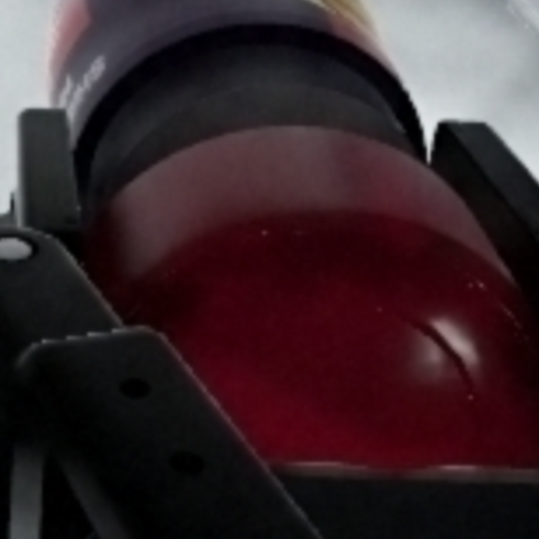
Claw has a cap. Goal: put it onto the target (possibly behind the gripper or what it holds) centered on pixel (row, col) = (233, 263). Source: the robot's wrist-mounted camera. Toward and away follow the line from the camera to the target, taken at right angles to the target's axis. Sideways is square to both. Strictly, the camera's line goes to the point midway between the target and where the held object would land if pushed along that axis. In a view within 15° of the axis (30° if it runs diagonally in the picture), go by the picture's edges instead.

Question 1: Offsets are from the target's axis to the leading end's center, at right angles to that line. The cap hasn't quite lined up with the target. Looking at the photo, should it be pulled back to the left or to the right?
It should be pulled back to the right.
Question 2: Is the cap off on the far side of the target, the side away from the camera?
Yes
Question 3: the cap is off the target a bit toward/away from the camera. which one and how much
away, 2.6 mm
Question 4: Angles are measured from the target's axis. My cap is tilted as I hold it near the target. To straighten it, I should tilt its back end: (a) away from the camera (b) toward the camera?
a
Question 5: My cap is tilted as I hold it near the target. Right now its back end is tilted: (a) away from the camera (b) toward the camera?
b
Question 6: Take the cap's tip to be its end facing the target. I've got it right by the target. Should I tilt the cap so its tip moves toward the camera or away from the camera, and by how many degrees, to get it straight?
Tip toward the camera, 5°
